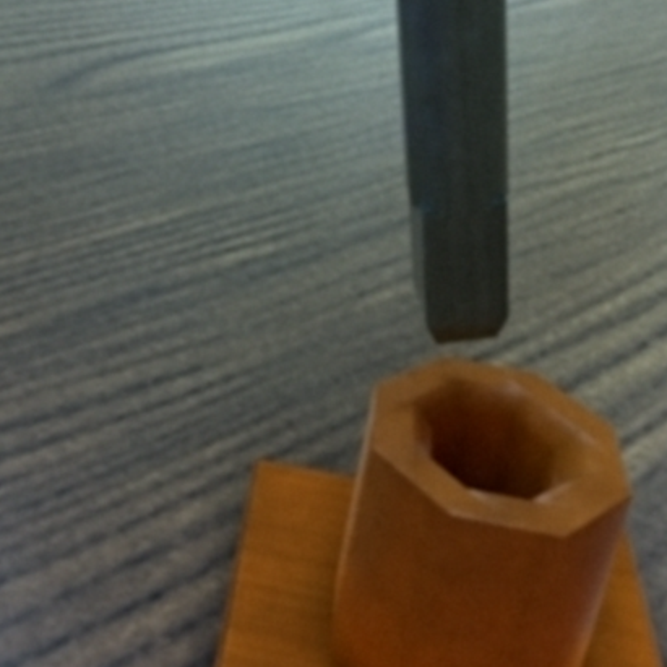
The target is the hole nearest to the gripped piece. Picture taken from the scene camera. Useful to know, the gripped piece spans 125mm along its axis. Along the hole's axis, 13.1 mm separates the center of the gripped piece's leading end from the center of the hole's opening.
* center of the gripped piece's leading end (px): [460, 323]
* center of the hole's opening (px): [498, 436]
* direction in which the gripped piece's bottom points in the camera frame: [0.09, 0.91, 0.40]
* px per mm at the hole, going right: 10.0
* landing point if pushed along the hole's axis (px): [436, 432]
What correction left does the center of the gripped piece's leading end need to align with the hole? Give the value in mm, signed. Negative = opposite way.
-6
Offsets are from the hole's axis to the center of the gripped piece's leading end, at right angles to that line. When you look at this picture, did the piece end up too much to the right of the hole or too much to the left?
left
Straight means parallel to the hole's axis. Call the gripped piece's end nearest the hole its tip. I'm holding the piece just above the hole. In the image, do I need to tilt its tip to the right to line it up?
No
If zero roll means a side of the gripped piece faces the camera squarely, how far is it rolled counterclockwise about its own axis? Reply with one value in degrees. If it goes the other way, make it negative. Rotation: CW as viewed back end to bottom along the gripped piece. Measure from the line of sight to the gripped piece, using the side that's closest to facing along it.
11
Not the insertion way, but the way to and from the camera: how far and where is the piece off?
3 mm too close to the camera
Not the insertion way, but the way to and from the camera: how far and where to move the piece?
3 mm farther from the camera
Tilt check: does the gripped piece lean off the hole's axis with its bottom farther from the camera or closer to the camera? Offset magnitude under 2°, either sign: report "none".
farther
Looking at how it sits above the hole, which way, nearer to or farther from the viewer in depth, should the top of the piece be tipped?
Away from the viewer
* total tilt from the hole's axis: 14°
